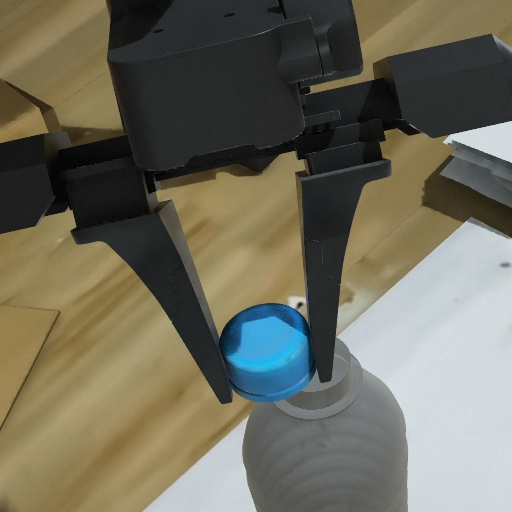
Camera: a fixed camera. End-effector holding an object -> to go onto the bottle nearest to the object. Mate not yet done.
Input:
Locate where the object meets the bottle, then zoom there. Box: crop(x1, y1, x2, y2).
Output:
crop(120, 222, 410, 512)
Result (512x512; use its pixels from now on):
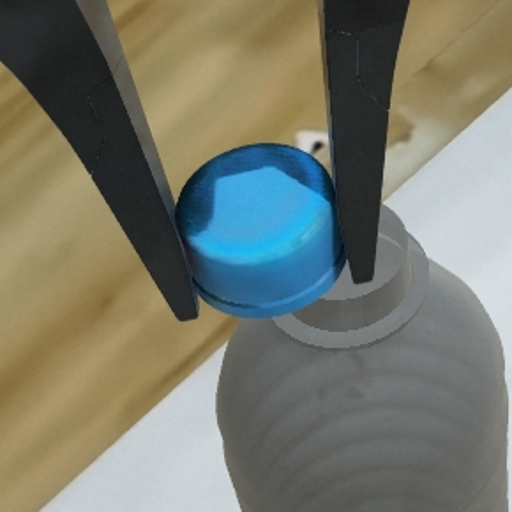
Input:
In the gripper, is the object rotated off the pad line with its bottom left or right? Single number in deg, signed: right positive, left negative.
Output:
1
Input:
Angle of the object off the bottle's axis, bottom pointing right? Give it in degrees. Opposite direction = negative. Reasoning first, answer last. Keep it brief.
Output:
Bottom at x=267, y=254
10 mm back along its center line: x=258, y=220
If it were straight, that would be at x=259, y=222
The difference has a component of 1.2 px left
At about 5.21 px/mm, that's 1.2 / 5.21 = 0.2 mm
Its rear end leans asin(0.2 / 10) = 1° that way, so its bottom points right
Answer: 1
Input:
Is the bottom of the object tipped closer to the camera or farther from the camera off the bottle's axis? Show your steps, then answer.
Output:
If it were straight, the object would be seen about 39° from end-on
It's seen about 42° from end-on
Its rear end leans 42 - 39 = 3° farther from the camera, so its bottom points closer to the camera
Answer: closer
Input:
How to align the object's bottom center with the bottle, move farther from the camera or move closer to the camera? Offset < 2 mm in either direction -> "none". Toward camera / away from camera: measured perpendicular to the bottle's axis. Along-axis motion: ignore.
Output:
none
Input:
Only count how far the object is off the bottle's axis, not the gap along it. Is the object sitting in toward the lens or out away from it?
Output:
in
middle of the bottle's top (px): x=341, y=246
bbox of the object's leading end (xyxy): [187, 194, 348, 318]
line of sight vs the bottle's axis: 39°
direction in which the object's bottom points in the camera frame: [0.20, 0.71, 0.67]
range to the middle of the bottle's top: 40.7 cm
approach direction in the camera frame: [0.17, 0.68, 0.71]
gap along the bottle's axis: 4.1 mm
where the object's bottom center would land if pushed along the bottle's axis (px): x=271, y=267
